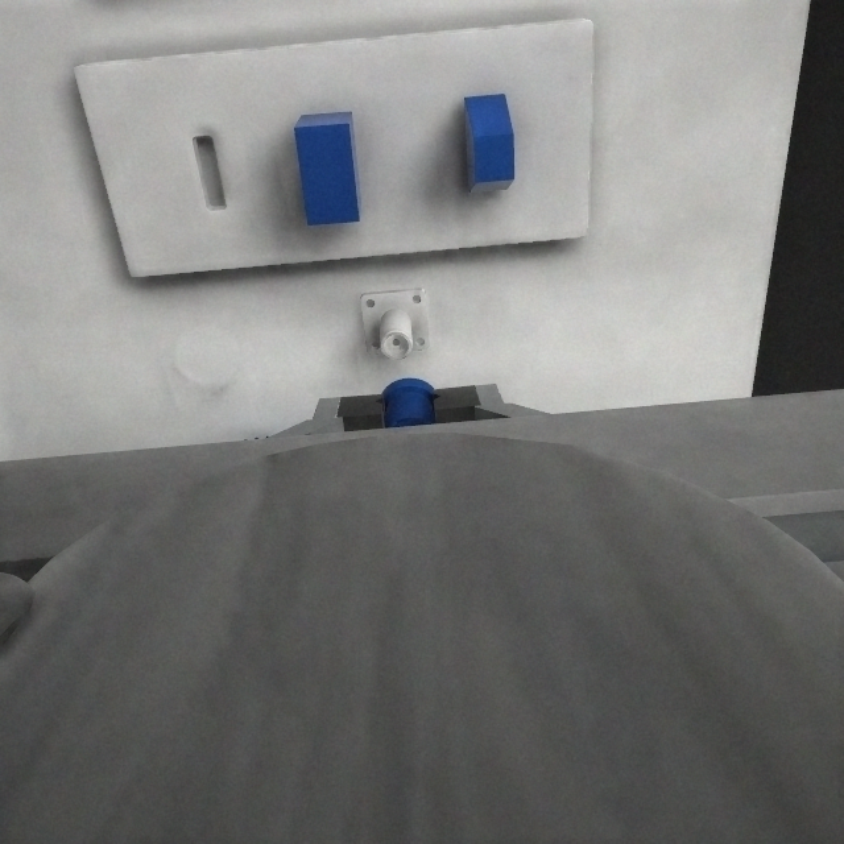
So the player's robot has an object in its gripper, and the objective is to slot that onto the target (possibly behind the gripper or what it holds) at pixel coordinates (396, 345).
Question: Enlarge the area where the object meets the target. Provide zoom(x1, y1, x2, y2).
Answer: zoom(320, 280, 490, 450)
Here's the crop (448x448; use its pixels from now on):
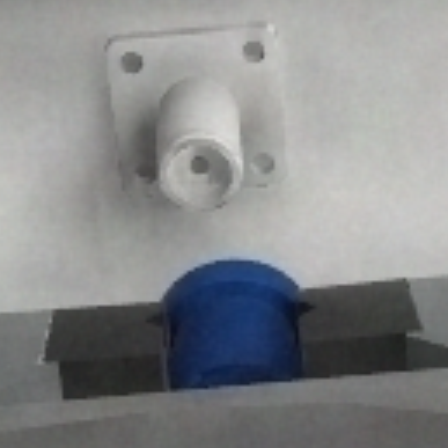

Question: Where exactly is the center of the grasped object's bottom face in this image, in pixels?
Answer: (233, 318)

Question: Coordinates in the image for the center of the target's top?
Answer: (199, 174)

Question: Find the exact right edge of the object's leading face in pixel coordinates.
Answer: (310, 314)

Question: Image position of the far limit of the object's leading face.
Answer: (235, 378)

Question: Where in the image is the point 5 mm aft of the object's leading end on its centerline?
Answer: (235, 353)

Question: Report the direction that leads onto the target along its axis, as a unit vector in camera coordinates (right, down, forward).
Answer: [-0.04, -0.50, 0.86]

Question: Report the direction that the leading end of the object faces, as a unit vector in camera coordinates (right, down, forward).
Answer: [-0.05, -0.63, 0.78]

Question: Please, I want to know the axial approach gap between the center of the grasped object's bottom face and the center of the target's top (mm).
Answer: 22

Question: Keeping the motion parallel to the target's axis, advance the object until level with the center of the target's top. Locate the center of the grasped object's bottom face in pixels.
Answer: (227, 212)

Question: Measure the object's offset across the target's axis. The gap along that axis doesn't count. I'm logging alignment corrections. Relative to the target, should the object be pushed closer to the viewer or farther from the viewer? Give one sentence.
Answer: It should be pushed closer to the viewer.

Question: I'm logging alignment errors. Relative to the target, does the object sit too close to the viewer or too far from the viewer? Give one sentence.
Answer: It sits too far from the viewer.

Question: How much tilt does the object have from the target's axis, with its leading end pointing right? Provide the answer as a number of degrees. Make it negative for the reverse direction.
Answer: -1

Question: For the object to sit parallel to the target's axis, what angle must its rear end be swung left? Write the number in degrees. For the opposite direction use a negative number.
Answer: 1

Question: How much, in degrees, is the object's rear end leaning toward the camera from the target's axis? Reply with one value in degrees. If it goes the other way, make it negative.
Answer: -9
